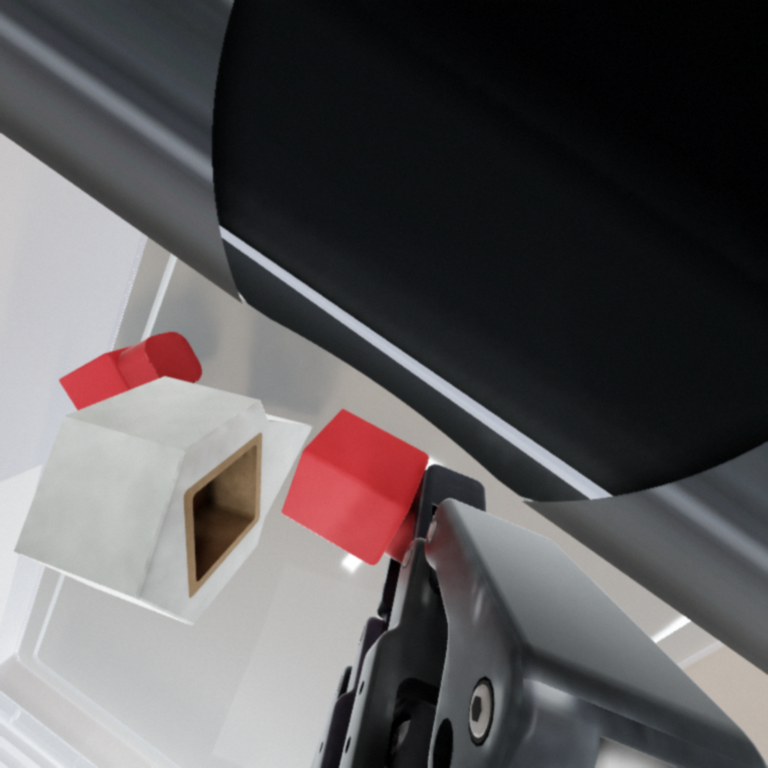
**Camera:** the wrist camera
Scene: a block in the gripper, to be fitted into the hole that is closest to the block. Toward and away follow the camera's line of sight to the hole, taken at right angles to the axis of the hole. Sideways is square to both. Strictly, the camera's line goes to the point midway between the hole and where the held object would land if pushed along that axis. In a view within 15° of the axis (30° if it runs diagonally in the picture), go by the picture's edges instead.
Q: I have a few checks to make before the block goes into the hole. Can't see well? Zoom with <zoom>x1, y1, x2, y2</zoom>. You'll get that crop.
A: <zoom>0, 260, 460, 720</zoom>
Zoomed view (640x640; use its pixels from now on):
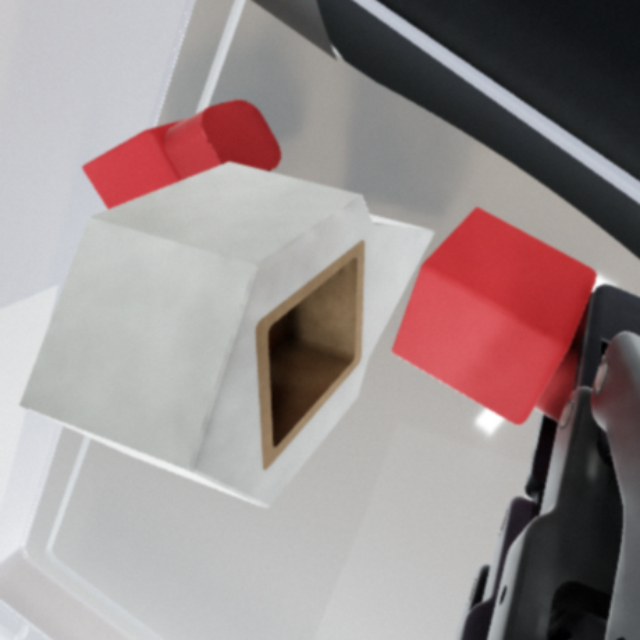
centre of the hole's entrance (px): (318, 345)
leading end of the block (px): (435, 276)
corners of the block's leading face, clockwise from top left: (477, 204), (446, 285), (389, 354), (421, 264)
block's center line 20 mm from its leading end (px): (501, 313)
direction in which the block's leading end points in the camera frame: [-0.88, -0.46, 0.12]
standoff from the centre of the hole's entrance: 23.9 mm
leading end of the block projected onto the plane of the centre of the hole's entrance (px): (355, 254)

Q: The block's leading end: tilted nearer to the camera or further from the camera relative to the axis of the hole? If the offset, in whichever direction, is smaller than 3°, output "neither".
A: nearer

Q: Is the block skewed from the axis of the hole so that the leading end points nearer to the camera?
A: yes

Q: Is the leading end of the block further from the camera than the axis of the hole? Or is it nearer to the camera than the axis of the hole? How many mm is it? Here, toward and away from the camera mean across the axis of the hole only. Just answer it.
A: further, 1.1 mm

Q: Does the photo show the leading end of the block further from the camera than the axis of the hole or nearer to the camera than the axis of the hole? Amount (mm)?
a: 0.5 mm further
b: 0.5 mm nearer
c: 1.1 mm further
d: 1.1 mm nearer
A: c

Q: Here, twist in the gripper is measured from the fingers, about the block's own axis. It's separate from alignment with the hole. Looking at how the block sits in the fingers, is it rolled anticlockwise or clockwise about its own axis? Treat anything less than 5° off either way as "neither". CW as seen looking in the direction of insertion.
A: neither

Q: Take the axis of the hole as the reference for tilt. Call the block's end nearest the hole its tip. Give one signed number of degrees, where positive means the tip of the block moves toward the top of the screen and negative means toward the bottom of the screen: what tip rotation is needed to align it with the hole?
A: -13

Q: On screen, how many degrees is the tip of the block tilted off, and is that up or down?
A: 13°, up
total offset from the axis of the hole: 25.0 mm
